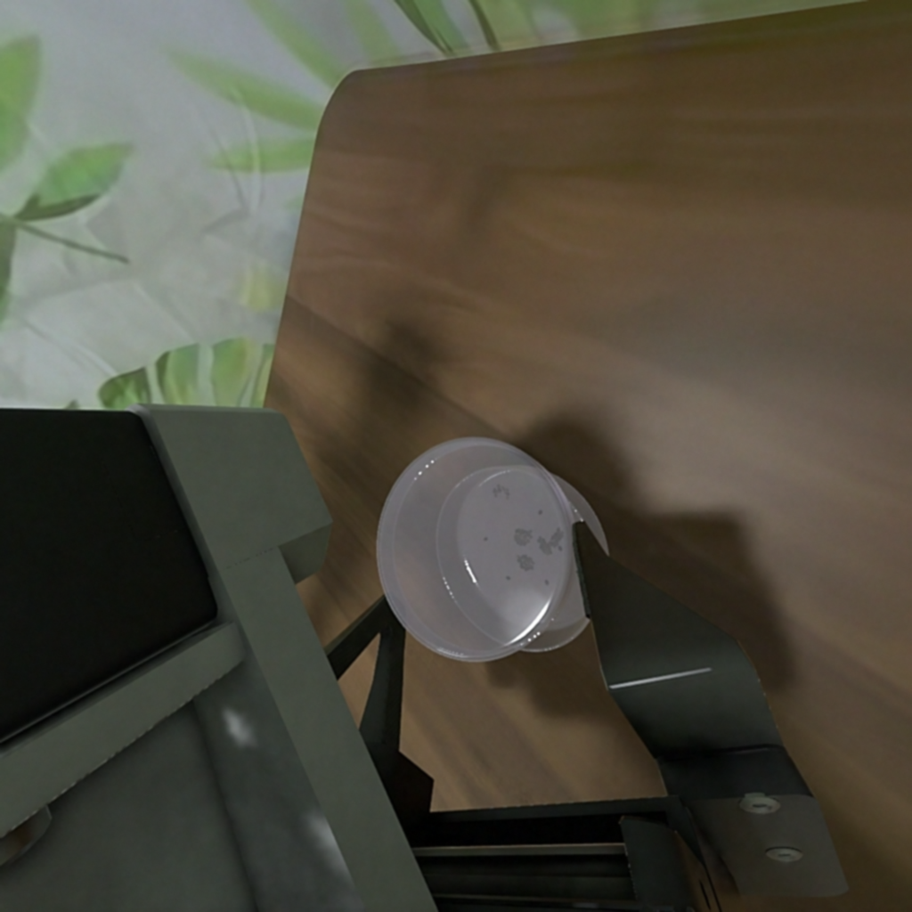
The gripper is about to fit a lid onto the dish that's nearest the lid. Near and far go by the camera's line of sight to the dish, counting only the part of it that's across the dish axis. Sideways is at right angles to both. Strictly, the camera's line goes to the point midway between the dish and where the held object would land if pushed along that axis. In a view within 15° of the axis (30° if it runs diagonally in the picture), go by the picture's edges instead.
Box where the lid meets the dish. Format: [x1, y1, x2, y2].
[300, 300, 700, 700]
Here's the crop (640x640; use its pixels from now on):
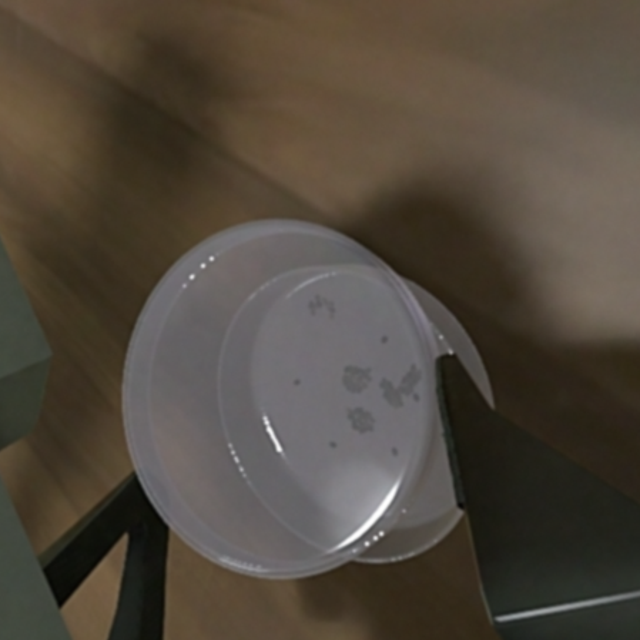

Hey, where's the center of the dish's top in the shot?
(326, 411)

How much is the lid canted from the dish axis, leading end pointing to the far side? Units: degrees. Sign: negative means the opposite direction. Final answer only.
16

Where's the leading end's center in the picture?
(275, 384)

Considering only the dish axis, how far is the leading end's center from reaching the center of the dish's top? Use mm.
17.3 mm

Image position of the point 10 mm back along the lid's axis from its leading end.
(259, 383)

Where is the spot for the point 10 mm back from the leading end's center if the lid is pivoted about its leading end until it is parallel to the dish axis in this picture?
(254, 393)

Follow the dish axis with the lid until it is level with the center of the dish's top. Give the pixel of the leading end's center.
(307, 370)

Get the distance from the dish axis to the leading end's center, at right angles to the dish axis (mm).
13.2
